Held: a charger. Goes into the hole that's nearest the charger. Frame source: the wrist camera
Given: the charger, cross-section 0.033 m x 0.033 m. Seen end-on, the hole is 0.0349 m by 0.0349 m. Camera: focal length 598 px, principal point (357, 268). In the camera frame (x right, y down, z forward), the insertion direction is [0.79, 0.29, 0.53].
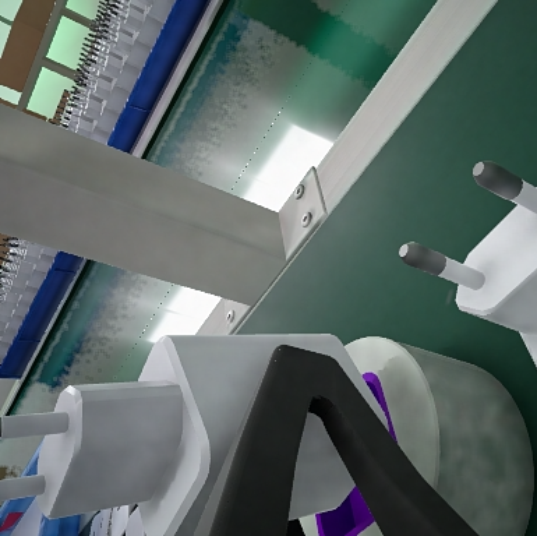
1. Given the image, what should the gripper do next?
Tilt the charger's rear end 14 deg up in the image and 5 deg away from the camera, pivoting on its leading end. Roll it 7 deg clockwise, as seen from its rear end. Move the charger 8.9 mm down in the image and 15.7 mm away from the camera. Then guide it straight in.
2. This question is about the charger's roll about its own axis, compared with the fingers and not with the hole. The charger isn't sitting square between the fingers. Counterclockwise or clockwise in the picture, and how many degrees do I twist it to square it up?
Clockwise, 6°
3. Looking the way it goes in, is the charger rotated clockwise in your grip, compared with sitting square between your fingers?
No
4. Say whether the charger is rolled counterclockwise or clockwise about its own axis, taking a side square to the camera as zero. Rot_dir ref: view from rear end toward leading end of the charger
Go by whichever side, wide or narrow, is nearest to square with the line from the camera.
counterclockwise
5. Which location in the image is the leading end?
(332, 420)
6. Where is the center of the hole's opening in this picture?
(349, 459)
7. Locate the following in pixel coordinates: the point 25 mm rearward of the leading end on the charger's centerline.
(241, 431)
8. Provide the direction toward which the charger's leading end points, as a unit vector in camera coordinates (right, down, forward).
[0.76, 0.07, 0.65]
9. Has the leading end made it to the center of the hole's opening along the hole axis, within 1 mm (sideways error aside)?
no
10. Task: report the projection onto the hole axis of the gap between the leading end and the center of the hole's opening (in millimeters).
18.5
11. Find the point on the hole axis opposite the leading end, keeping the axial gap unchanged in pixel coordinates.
(292, 450)
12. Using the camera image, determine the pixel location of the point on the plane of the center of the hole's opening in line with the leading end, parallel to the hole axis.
(389, 431)
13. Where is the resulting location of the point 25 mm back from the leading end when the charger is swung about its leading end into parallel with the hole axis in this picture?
(240, 402)
